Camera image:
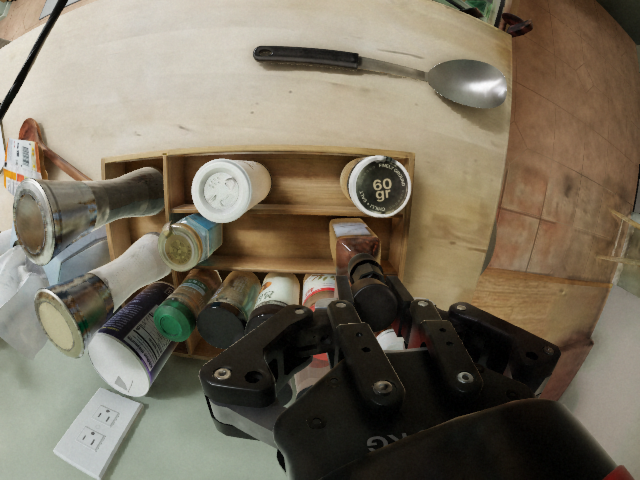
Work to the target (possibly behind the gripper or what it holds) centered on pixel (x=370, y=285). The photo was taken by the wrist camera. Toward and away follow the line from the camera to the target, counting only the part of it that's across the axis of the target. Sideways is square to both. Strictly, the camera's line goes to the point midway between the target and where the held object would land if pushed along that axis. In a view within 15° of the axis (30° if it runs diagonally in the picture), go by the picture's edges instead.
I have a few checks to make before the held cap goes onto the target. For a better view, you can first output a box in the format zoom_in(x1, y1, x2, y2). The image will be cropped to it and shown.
zoom_in(310, 240, 410, 340)
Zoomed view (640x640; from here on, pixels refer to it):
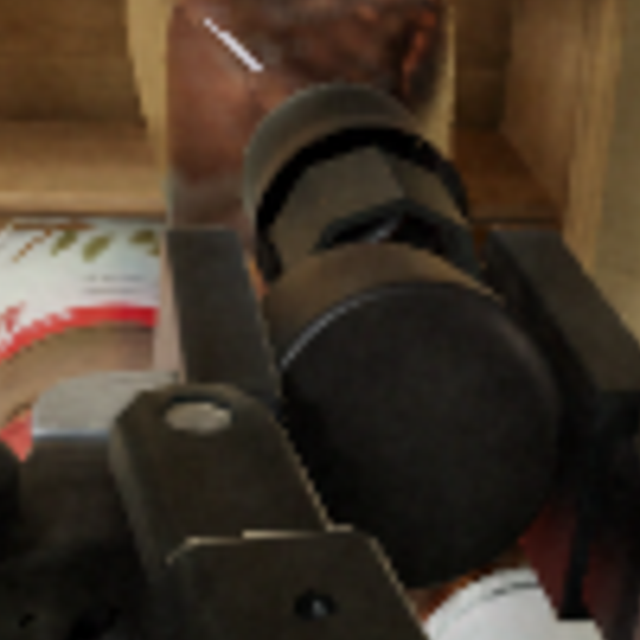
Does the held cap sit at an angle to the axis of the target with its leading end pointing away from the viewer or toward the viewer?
Away
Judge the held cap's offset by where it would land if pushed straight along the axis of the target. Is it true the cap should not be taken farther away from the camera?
No
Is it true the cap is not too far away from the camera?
Yes
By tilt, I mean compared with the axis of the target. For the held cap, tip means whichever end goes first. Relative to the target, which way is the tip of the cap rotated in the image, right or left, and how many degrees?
Left, 5.2 degrees
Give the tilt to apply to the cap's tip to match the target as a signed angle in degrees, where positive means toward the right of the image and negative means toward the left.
+5.2°
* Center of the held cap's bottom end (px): (367, 379)
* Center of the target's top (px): (389, 290)
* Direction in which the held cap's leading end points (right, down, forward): [-0.03, -0.04, 1.00]
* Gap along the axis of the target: 26.4 mm
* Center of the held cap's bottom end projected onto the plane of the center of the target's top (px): (320, 265)
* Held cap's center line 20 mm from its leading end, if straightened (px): (412, 490)
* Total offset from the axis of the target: 8.3 mm
